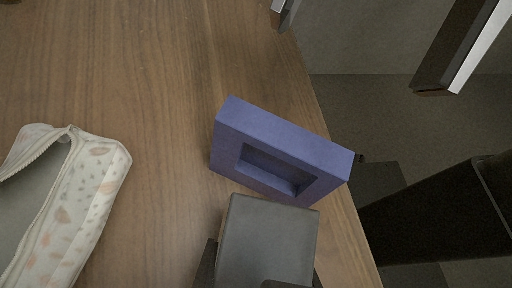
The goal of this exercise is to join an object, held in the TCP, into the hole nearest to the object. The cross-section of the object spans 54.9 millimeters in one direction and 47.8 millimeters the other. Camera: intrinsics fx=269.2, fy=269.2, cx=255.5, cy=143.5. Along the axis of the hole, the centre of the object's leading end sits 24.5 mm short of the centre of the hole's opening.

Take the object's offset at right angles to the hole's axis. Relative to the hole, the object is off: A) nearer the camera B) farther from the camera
A

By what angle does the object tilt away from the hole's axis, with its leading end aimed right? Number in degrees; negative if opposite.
-12.0

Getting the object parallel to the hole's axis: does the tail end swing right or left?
left

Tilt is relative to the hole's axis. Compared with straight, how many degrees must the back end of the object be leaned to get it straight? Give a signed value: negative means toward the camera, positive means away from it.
-13.9°

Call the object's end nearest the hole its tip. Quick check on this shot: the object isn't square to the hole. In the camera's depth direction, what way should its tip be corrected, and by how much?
Away from the camera, 13.9°

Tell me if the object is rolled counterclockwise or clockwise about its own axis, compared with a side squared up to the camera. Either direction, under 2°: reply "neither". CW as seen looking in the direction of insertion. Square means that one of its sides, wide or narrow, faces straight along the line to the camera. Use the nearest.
clockwise

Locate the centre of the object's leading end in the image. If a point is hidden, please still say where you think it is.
(269, 203)

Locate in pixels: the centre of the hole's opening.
(271, 172)

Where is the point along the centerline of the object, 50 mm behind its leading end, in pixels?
(254, 284)

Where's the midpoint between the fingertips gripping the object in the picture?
(255, 263)

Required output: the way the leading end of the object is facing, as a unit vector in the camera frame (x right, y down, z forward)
[0.19, -0.94, 0.29]

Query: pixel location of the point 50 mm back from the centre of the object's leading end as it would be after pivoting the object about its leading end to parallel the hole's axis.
(238, 279)

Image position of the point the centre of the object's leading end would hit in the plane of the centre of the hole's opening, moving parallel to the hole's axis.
(281, 173)
